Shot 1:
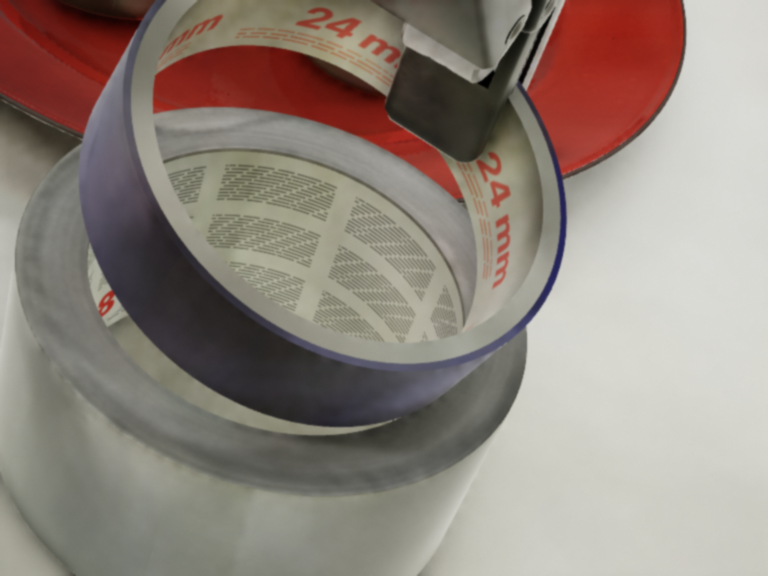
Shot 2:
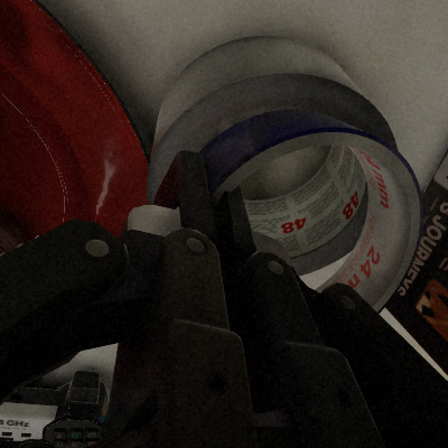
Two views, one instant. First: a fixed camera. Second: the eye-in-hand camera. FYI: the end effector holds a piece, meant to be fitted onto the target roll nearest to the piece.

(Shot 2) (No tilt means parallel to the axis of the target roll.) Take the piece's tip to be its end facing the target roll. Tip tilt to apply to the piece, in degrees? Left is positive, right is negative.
-15.6°
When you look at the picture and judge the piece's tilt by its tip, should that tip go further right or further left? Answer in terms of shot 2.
The tip should go further right.
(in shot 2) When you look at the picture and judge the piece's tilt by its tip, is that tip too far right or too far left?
The tip is too far left.
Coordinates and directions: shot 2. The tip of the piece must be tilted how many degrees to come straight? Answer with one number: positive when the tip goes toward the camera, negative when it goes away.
+8.0°
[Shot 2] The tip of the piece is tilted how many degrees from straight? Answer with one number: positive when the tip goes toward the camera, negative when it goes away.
-8.0°
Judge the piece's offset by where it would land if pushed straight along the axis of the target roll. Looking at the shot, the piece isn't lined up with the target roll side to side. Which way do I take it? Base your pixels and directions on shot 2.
Right
